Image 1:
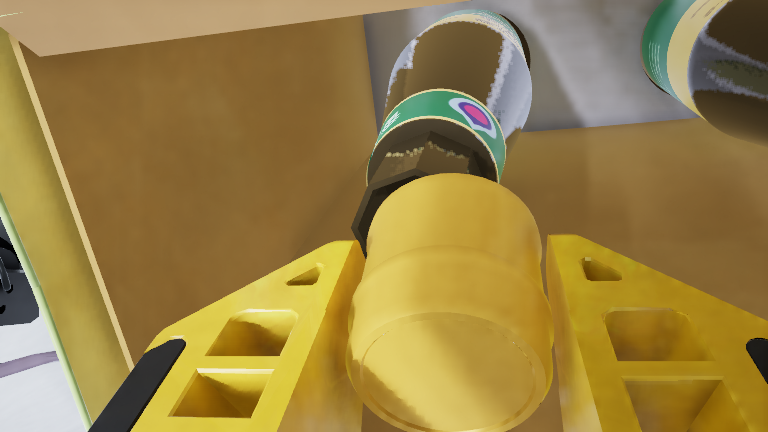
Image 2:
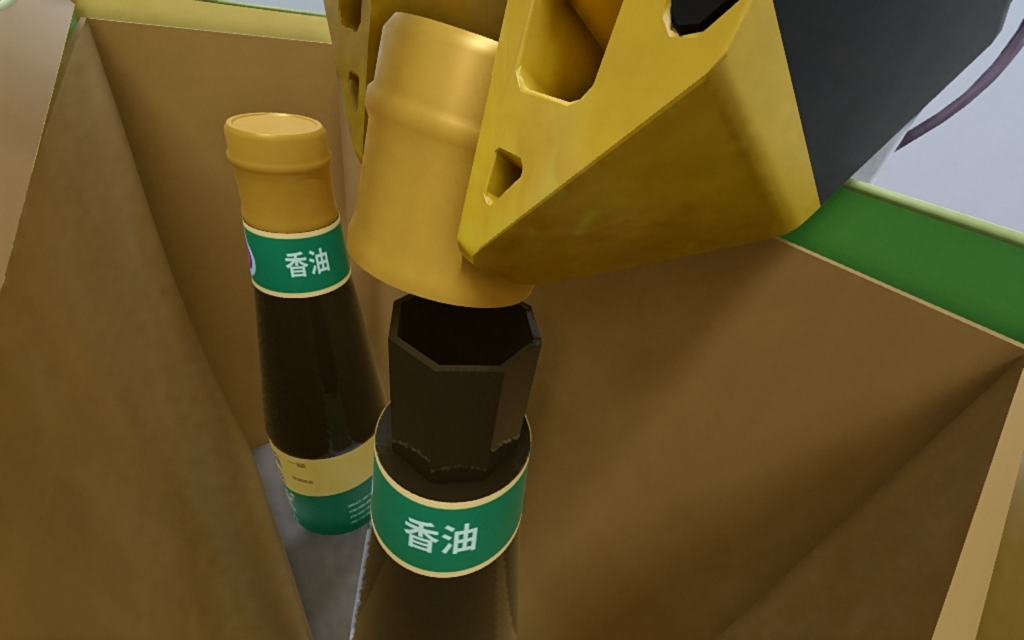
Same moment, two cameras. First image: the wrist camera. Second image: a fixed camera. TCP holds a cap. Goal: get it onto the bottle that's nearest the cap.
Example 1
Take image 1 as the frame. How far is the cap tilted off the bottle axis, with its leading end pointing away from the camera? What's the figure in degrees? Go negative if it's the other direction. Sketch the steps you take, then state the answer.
If it were straight, the cap would be seen about 25° from end-on
It's seen about 38° from end-on
Its rear end leans 38 - 25 = 13° away from the camera, so its leading end points towards the camera
=> -13
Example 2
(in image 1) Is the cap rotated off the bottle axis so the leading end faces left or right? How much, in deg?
left, 5°
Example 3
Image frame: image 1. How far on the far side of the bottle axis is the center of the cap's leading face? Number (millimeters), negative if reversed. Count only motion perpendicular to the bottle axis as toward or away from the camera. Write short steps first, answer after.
Image 1: leading end at (452, 245), bottle at (414, 231)
Image 2: leading end at (444, 261), bottle at (466, 320)
Let g be the gap along the axis, d the offset away from image 1's camera, and s the offset to the right in image 1
s ≈ 8.2 mm
In image 1 it looks 0.1 mm out along the axis: 0.42 g + 0.9 d - 0.07 s = 0.1
In image 2 it looks 10.4 mm out along the axis: 0.8 g + 0.17 d + 0.58 s = 10.4
Solving: g = 7.7 mm, d = -2.8 mm
=> -2.8
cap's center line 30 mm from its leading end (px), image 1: (447, 362)
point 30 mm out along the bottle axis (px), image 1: (391, 303)
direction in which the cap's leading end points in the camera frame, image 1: [0.12, -0.58, 0.81]
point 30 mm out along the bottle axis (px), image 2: (482, 149)
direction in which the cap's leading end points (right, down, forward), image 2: [-0.30, 0.85, 0.44]
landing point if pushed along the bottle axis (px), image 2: (443, 296)
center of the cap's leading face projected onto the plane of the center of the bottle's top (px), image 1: (455, 229)
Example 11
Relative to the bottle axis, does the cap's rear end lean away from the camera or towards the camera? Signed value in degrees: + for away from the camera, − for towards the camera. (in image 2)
8
